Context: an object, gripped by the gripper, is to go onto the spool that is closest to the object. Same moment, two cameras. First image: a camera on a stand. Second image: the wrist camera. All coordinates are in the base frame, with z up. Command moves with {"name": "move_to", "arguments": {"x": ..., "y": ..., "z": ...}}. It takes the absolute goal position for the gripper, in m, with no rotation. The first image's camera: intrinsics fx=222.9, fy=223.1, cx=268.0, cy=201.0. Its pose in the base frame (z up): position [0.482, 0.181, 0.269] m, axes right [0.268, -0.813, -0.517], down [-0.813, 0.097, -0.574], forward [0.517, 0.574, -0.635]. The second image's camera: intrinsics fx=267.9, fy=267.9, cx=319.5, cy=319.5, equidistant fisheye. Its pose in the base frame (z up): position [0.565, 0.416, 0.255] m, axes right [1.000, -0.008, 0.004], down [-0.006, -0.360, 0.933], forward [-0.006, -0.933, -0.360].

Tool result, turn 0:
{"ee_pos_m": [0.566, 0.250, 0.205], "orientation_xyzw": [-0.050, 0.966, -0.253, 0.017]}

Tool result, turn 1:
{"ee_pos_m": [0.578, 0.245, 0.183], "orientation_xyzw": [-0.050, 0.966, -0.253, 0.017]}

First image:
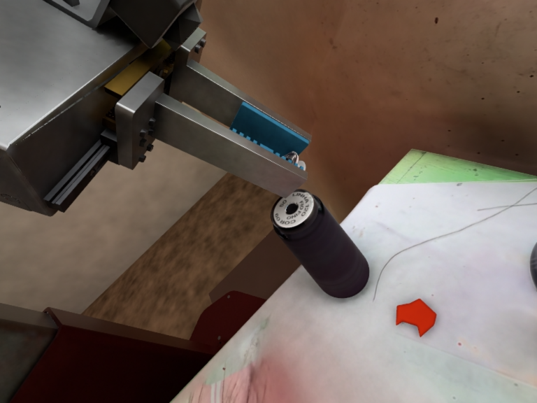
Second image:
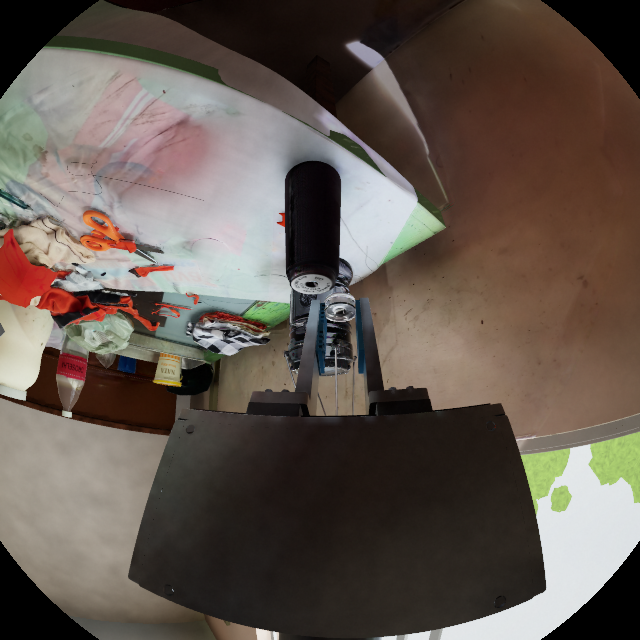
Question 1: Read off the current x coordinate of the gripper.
0.578
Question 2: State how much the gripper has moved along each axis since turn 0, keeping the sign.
[0.012, -0.005, -0.022]
